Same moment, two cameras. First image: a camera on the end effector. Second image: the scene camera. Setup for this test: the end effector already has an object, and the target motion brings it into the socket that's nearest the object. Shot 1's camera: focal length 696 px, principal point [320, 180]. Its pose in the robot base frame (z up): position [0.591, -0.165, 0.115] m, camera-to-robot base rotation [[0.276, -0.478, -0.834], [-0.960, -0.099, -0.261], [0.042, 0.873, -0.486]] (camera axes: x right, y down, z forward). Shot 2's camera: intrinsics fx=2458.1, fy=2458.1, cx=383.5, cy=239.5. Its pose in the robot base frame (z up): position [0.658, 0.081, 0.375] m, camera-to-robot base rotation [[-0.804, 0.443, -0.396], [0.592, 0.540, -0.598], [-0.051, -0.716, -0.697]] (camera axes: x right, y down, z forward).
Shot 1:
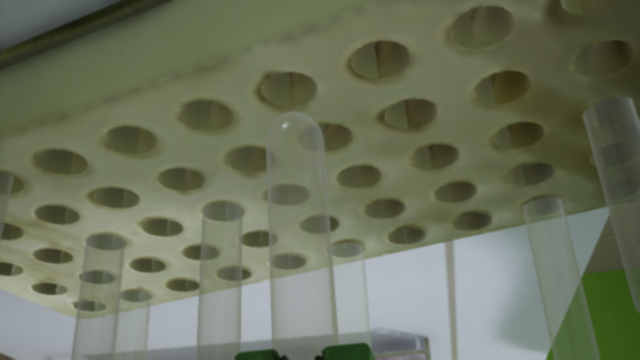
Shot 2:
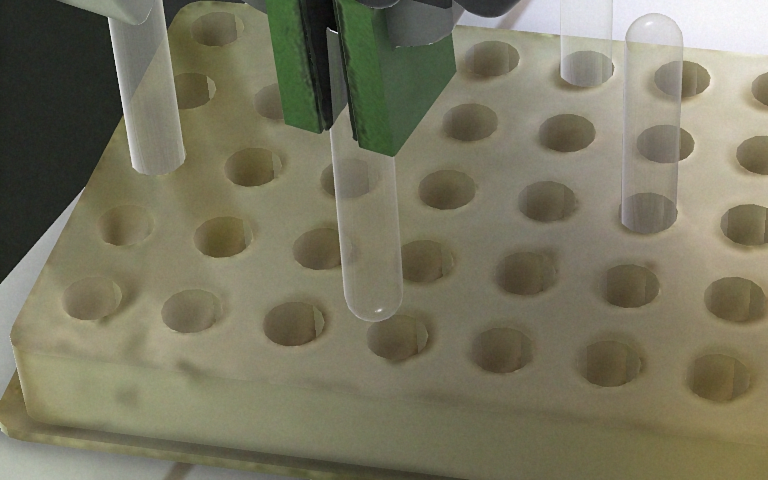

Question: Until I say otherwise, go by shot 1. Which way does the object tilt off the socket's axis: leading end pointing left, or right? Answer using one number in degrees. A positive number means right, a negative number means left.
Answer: -1
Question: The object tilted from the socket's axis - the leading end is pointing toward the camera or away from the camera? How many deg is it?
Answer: 1 degree toward
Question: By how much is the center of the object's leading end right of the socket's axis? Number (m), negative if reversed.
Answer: 0.001
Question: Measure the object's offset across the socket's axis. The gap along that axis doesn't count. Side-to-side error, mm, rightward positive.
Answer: 1 mm
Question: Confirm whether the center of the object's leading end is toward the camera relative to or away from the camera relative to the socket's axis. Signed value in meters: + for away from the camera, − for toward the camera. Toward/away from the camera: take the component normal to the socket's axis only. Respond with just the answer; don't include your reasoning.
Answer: -0.005
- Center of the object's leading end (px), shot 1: [293, 116]
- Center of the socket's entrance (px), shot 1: [289, 89]
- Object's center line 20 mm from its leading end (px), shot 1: [298, 205]
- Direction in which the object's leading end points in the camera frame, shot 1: [-0.06, -0.88, 0.46]
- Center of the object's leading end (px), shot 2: [375, 313]
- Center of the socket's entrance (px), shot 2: [396, 336]
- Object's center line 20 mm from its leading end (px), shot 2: [369, 237]
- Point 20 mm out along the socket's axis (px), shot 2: [391, 264]
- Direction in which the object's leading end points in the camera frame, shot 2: [0.05, 0.74, 0.67]
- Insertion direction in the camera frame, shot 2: [0.05, 0.72, 0.70]
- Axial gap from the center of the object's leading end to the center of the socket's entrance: 0.010 m
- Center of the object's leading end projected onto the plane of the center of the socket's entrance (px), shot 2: [378, 350]
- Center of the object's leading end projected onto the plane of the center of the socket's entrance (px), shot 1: [292, 75]
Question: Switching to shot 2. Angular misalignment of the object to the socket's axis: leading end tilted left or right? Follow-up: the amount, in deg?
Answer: 0 degrees
